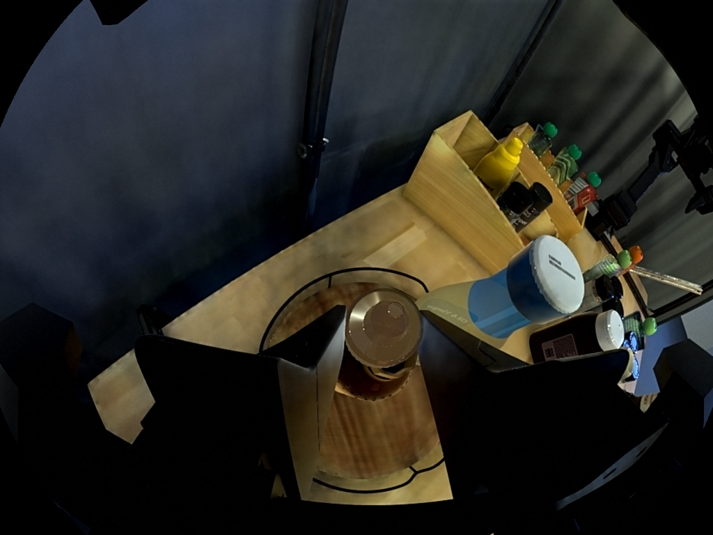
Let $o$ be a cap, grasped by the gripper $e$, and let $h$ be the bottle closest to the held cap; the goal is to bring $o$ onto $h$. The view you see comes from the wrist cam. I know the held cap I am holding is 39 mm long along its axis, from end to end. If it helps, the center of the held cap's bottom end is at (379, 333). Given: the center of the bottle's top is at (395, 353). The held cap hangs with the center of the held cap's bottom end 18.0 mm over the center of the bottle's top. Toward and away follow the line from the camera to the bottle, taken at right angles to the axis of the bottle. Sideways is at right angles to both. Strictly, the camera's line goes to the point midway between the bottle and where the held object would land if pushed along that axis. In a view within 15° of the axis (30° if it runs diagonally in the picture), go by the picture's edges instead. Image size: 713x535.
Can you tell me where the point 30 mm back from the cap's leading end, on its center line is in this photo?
(391, 316)
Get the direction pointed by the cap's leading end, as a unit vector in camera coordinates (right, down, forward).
[-0.03, 0.41, 0.91]
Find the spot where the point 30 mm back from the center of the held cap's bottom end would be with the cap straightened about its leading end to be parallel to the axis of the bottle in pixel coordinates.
(405, 314)
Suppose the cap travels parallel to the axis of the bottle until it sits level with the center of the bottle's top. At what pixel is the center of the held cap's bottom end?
(369, 340)
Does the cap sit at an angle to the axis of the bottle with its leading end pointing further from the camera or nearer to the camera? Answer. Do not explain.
further
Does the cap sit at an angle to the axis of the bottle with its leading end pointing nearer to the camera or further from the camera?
further
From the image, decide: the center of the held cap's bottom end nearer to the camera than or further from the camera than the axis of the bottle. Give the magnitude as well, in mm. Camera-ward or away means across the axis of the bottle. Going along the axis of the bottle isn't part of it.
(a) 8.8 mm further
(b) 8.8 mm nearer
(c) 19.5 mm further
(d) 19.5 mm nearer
b
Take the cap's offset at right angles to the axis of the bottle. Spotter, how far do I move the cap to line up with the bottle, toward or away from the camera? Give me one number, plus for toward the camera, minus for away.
-8.8 mm
